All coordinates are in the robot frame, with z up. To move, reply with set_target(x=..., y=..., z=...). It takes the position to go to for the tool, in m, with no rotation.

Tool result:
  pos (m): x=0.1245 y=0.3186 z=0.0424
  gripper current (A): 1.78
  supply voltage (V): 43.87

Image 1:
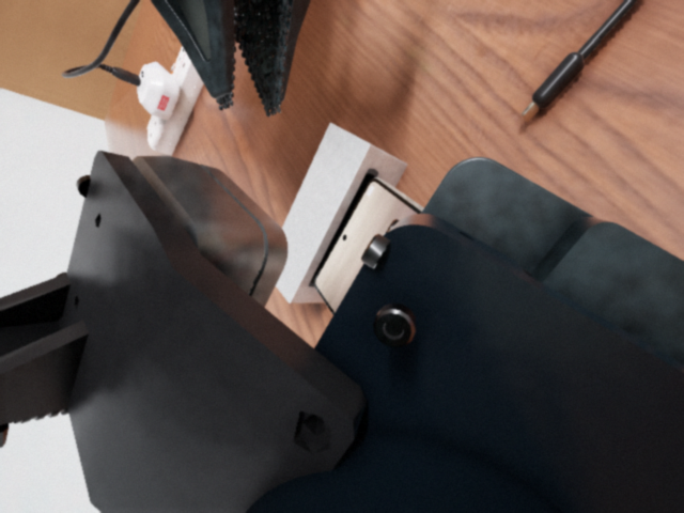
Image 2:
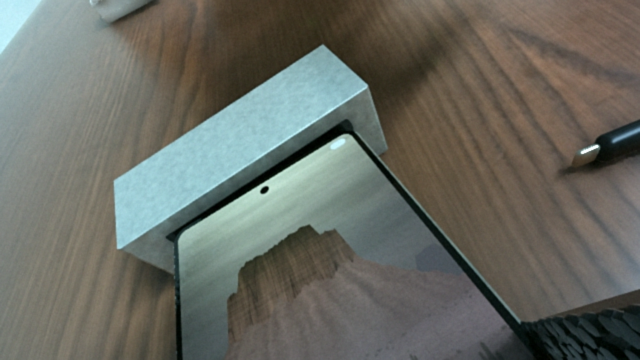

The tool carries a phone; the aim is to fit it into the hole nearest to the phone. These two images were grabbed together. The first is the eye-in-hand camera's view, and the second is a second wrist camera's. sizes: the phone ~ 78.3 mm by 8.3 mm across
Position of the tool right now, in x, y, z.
x=0.1245 y=0.3186 z=0.0424
